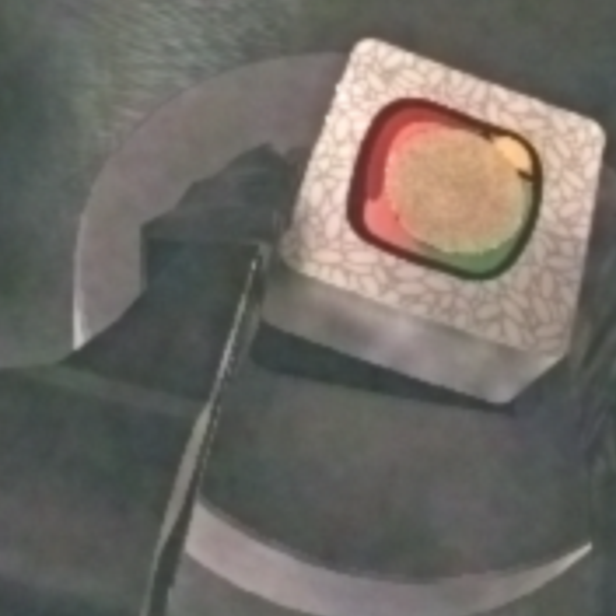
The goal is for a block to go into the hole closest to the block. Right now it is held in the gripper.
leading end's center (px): (416, 254)
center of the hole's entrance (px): (404, 276)
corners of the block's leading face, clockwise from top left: (332, 110), (558, 193), (511, 409), (250, 319)
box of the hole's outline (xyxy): [241, 142, 542, 419]
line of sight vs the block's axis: 28°
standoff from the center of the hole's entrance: 6 mm
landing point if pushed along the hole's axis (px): (406, 275)
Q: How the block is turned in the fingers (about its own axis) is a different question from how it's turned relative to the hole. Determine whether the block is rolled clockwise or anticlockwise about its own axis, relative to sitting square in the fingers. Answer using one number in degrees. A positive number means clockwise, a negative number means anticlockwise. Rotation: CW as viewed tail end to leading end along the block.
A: 8
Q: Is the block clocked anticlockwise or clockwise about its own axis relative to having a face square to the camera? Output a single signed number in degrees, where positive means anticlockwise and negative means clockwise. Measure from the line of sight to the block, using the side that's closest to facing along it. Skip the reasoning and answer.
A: 13
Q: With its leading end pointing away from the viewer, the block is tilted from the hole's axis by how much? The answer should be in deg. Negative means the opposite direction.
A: 11
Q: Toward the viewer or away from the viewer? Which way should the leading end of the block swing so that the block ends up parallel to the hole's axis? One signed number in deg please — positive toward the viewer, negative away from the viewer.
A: 11
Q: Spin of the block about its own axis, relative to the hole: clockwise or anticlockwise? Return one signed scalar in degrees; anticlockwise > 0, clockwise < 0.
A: -9
